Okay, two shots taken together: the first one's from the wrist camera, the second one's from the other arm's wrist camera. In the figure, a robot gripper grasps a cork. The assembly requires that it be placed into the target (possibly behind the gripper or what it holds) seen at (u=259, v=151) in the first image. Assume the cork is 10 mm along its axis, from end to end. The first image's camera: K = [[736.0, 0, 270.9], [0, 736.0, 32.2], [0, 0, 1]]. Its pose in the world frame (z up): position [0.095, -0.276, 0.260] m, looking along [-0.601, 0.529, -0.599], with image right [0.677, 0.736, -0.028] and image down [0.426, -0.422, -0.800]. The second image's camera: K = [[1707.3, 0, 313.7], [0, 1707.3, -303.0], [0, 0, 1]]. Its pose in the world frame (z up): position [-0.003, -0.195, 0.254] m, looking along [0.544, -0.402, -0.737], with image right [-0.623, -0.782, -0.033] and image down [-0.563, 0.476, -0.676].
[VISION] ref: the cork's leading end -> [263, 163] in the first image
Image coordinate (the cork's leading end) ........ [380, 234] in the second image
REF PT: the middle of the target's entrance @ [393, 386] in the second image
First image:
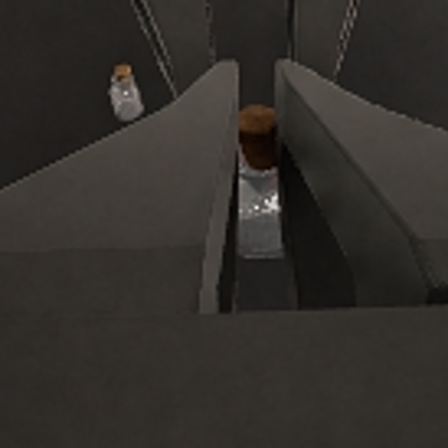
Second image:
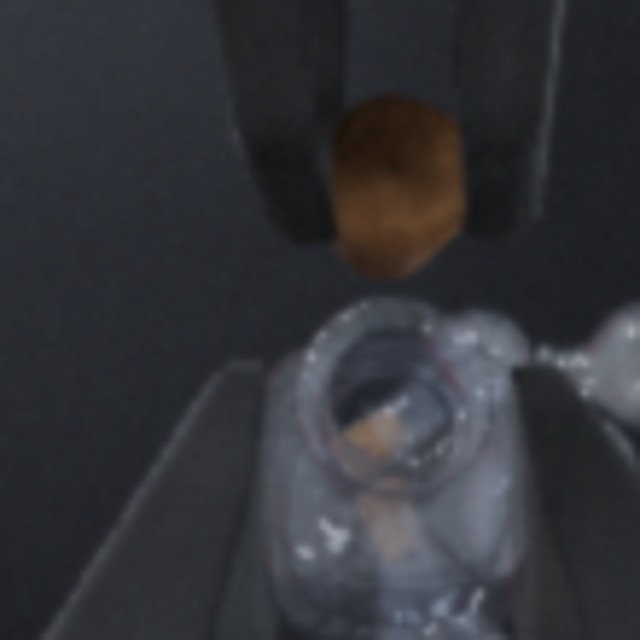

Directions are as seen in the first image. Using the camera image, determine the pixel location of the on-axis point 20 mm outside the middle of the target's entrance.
[254, 65]
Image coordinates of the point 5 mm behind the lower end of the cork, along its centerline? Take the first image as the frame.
[259, 140]
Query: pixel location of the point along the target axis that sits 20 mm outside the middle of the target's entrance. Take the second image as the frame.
[394, 213]
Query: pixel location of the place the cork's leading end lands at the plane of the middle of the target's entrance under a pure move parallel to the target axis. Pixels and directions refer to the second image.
[380, 266]
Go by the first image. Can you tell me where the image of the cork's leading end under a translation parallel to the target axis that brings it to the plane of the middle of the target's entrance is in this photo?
[264, 179]
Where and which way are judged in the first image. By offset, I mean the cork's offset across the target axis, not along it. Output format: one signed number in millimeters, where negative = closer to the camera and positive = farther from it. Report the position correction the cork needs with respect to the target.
6.5
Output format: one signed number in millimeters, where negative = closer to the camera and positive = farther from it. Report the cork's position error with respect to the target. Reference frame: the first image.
-6.5
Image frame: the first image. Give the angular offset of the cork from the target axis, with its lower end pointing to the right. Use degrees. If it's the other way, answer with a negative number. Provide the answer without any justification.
+7
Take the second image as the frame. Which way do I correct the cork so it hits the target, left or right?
right
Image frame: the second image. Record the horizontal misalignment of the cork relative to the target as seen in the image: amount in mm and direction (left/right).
0.7 mm left
